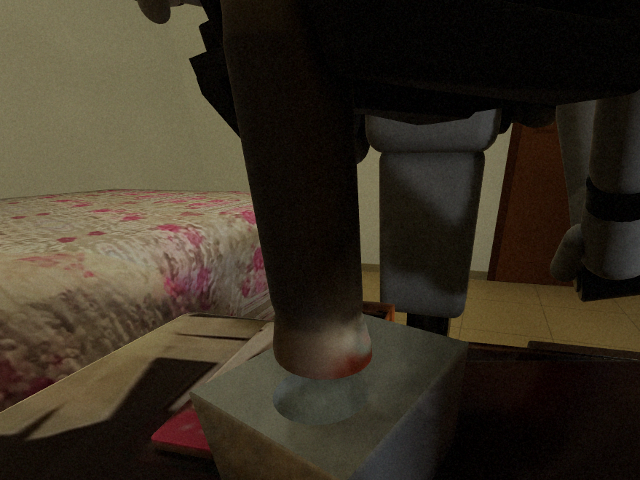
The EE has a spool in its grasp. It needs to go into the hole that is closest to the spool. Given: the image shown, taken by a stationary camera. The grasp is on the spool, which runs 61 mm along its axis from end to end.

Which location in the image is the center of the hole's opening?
(321,392)
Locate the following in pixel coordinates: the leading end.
(325,354)
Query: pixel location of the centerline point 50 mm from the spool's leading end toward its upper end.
(296,40)
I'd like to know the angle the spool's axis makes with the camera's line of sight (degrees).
59 degrees
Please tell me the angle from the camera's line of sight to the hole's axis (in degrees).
53 degrees
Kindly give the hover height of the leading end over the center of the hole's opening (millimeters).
13.9 mm
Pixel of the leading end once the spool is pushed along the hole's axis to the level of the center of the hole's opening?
(330,404)
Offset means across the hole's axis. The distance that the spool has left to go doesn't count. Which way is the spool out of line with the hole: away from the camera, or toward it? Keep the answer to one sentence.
It is out of line toward the camera.
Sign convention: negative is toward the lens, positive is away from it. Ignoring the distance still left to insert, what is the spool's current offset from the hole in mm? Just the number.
-5.4
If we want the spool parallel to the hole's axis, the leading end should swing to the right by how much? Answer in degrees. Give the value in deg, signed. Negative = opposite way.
0
